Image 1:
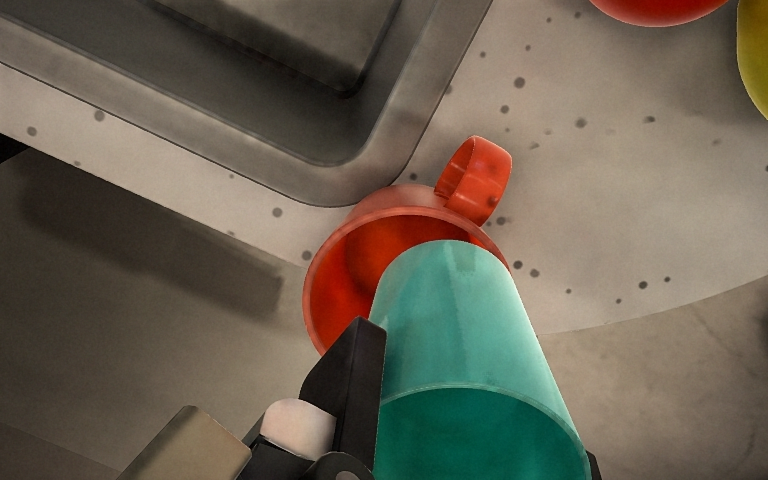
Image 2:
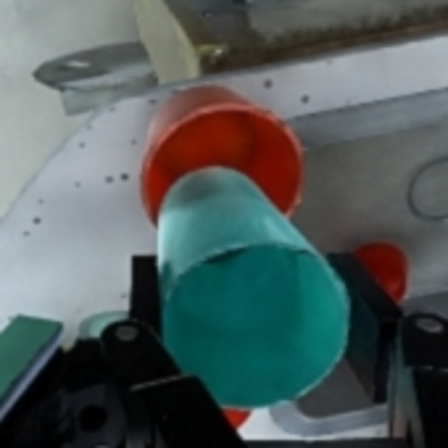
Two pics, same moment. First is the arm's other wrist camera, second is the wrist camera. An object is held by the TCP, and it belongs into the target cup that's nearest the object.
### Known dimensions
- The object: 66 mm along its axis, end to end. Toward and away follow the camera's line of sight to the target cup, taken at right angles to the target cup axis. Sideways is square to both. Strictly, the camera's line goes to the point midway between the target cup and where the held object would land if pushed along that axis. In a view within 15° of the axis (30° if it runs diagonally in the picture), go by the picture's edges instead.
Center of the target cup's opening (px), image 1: x=408, y=308
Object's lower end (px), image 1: x=445, y=300
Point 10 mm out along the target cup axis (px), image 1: x=408, y=325
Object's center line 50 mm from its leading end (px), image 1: x=452, y=431
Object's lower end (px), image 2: x=211, y=215
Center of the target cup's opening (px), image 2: x=224, y=183
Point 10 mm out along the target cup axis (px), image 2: x=230, y=196
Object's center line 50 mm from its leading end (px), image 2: x=240, y=294
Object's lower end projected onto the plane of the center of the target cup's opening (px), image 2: x=209, y=208
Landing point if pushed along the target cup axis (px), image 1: x=444, y=291
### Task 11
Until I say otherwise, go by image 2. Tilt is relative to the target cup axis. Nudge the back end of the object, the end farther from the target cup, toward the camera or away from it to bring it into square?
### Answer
Away from it
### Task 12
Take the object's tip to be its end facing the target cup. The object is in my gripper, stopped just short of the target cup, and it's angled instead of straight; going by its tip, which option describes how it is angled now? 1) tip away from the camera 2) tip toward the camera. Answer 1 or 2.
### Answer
1
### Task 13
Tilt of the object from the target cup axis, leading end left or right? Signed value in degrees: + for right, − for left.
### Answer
0.2
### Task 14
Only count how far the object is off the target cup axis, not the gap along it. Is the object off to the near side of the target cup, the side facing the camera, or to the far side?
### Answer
far
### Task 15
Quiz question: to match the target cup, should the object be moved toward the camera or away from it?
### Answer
Toward it
